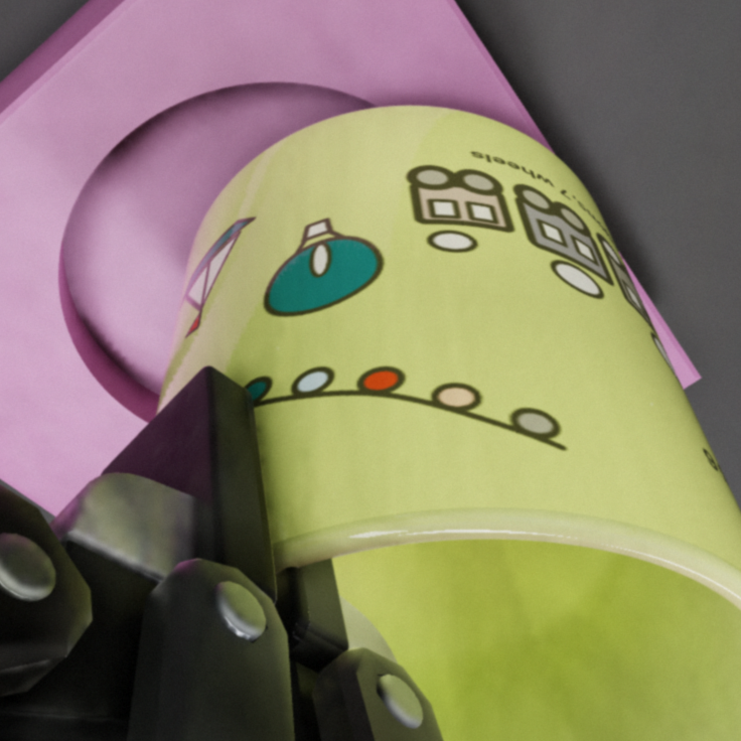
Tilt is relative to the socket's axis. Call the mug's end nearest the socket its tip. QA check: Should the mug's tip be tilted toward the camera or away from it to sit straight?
The tip should be tilted 3° away from the camera.
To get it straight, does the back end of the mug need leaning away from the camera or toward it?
Toward the camera
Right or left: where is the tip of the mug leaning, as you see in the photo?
right
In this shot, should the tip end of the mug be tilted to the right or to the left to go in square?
It should be tilted to the left.
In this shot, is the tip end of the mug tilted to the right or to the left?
It's tilted to the right.
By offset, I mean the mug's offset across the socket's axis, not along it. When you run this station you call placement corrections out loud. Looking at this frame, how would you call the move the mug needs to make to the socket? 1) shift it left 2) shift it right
1
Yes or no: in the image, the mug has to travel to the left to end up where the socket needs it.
Yes
